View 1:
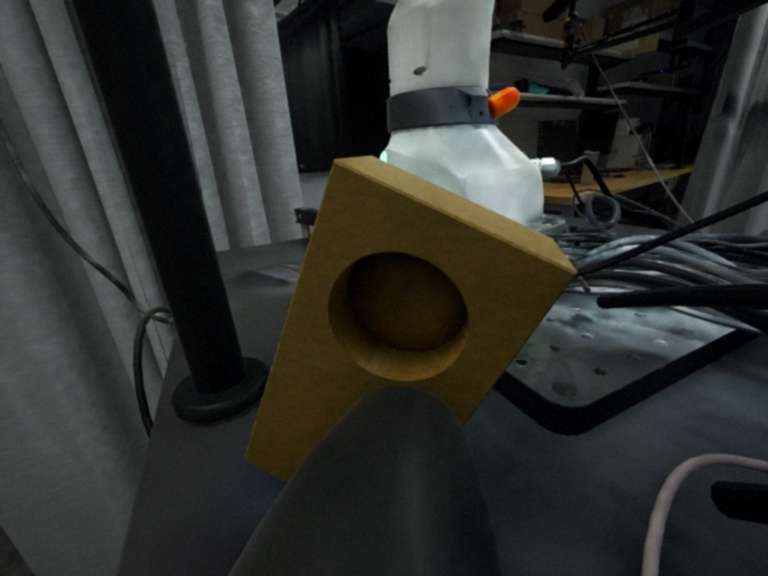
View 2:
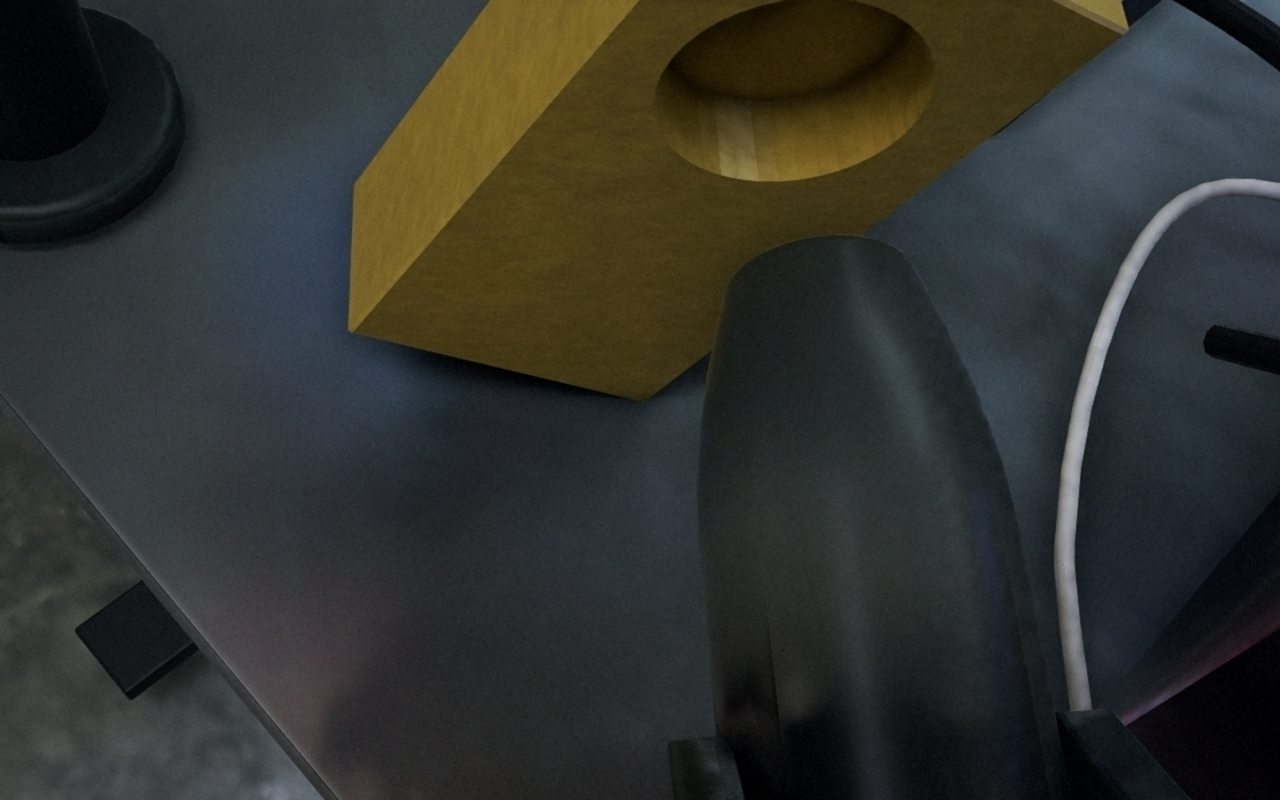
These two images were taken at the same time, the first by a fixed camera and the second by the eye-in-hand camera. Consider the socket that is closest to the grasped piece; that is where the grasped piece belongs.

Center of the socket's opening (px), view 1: (394, 321)
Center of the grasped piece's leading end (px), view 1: (407, 425)
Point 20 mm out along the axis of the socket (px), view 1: (371, 368)
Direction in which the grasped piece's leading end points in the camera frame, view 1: [0.23, -0.43, 0.87]
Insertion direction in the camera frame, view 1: [0.26, -0.37, 0.89]
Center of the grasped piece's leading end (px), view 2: (817, 275)
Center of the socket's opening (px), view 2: (793, 97)
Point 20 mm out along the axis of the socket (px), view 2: (811, 229)
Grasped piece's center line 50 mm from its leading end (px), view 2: (870, 644)
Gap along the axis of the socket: 15.1 mm
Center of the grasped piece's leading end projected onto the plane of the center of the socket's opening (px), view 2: (804, 183)
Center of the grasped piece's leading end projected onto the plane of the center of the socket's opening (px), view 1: (418, 383)
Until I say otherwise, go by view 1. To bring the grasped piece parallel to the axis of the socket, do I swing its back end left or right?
Left
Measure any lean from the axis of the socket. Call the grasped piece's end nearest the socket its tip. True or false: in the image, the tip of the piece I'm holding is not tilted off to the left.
False
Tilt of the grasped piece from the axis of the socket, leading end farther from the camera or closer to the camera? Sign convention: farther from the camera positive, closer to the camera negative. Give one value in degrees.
-3
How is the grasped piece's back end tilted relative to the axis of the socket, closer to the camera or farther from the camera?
Farther
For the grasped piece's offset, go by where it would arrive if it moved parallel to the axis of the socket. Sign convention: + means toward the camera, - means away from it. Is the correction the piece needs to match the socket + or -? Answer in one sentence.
The correction is +.
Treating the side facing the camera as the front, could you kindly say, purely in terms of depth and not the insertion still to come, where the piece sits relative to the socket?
Behind it
